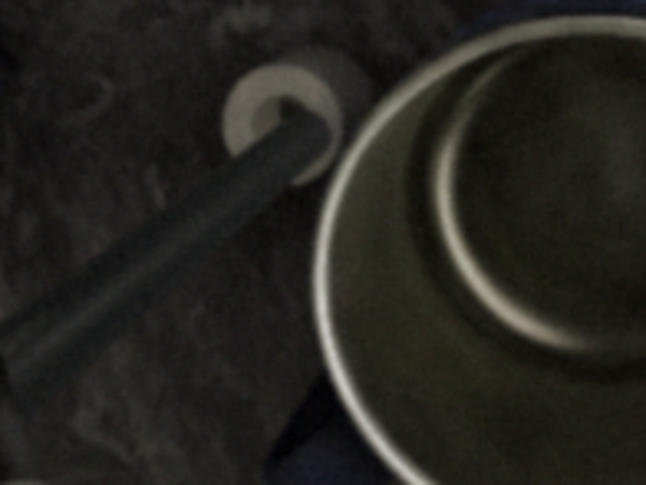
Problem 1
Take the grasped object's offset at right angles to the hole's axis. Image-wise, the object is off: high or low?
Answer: Low
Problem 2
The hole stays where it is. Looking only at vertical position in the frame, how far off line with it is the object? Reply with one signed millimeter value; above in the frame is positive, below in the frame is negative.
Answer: -1 mm
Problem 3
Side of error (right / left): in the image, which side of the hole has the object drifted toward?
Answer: Right
